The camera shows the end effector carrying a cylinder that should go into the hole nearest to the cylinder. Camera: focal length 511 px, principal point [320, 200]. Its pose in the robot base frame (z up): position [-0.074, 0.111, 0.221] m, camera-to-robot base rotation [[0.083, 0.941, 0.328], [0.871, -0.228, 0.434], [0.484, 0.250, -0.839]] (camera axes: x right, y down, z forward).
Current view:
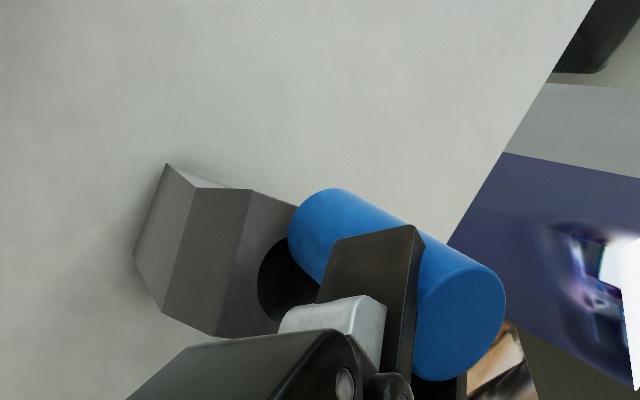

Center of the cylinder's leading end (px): [328, 230]
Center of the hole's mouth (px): [295, 280]
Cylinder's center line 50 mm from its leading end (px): [430, 304]
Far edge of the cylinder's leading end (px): [362, 239]
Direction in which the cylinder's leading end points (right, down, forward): [-0.47, -0.30, 0.83]
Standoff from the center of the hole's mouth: 9.6 mm
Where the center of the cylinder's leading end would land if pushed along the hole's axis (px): [308, 228]

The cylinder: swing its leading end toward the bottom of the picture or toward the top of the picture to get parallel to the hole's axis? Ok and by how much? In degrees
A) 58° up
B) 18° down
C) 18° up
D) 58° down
B

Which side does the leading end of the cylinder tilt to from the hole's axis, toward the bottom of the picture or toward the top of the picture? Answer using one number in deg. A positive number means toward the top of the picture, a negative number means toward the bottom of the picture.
18

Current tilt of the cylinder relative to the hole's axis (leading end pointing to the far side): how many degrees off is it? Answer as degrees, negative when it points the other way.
8

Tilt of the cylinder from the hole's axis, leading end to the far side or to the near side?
Far side

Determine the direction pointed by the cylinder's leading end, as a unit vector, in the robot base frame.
[-0.05, 0.02, -1.00]

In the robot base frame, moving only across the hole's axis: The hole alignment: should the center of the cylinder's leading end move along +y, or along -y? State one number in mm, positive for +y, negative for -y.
-8.7

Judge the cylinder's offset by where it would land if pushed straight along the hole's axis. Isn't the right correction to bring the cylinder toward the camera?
Yes

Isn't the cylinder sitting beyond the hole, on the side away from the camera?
Yes

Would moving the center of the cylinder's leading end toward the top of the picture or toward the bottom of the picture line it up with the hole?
Down

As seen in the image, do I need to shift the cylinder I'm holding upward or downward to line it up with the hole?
downward
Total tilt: 19°
